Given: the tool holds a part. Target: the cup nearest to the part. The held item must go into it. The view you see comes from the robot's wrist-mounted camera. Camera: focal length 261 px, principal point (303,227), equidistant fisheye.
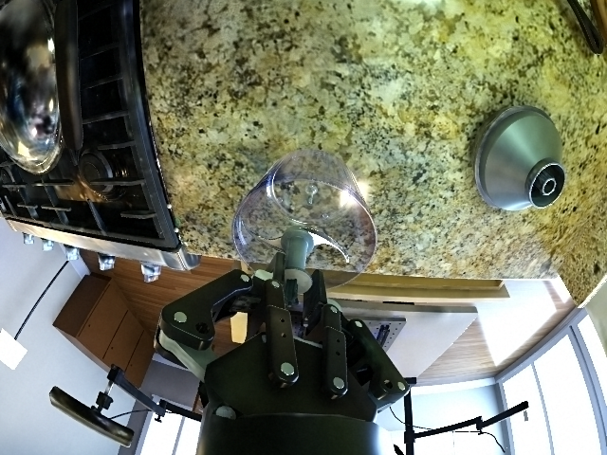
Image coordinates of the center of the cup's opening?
(302,244)
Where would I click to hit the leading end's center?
(298,237)
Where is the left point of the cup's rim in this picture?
(233,232)
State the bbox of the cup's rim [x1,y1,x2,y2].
[234, 180, 374, 288]
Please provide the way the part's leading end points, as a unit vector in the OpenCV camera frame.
[0.04, -0.54, 0.84]
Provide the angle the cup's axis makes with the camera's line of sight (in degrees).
42.6
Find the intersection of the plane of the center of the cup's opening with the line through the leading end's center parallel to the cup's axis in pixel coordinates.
(298,235)
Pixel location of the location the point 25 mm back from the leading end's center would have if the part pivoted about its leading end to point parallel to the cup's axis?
(294,256)
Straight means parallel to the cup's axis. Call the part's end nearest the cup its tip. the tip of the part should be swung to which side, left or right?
right
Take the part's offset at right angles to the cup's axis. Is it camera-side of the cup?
Yes.
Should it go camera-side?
No.
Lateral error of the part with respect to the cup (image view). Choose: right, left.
Left
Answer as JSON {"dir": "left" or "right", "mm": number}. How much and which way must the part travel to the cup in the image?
{"dir": "right", "mm": 5.4}
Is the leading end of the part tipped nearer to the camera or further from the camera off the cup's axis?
further
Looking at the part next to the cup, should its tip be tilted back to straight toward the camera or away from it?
Its tip should be tilted back toward the camera.
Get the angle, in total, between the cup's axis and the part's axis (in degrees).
6.6
